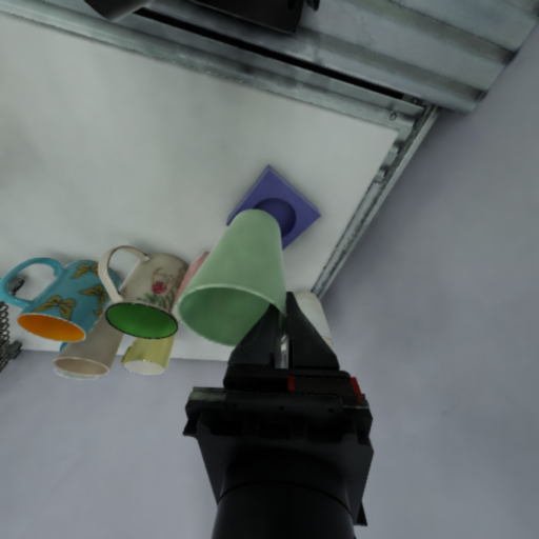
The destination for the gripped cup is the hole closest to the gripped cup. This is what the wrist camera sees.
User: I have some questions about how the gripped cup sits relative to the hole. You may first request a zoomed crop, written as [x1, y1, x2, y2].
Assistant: [140, 110, 380, 350]
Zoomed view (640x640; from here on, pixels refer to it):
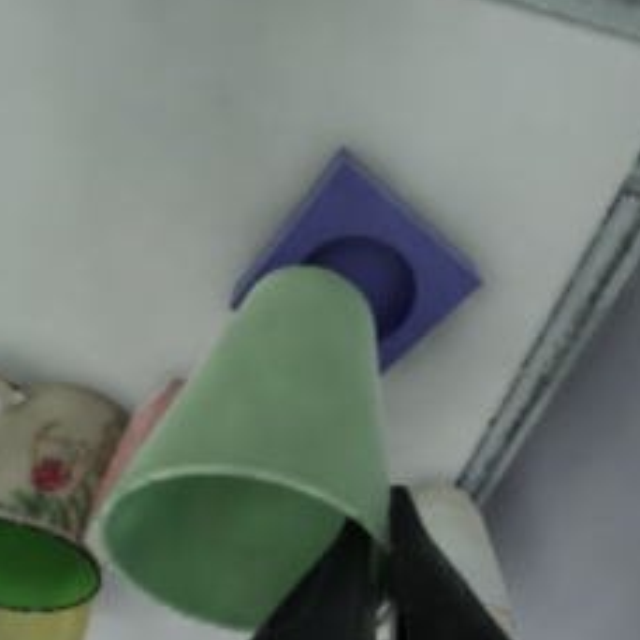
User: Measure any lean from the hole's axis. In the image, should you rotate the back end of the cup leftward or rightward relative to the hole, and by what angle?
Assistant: Rightward, 7°
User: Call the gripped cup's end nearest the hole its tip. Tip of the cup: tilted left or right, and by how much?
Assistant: Right by 7°
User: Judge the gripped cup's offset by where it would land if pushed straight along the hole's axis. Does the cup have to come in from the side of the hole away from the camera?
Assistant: No
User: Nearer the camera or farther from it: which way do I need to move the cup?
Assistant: Farther from it.
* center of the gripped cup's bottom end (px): (309, 324)
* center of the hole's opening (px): (353, 296)
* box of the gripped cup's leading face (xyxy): [245, 264, 373, 375]
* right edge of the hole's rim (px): (416, 294)
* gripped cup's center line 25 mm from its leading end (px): (300, 356)
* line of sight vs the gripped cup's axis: 34 degrees
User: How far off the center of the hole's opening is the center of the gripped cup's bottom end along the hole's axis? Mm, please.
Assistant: Hard to tell from this far: roughly 21 to 52 mm. A closer look would settle it.
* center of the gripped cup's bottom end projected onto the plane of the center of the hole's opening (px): (310, 276)
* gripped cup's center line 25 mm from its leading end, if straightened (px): (308, 356)
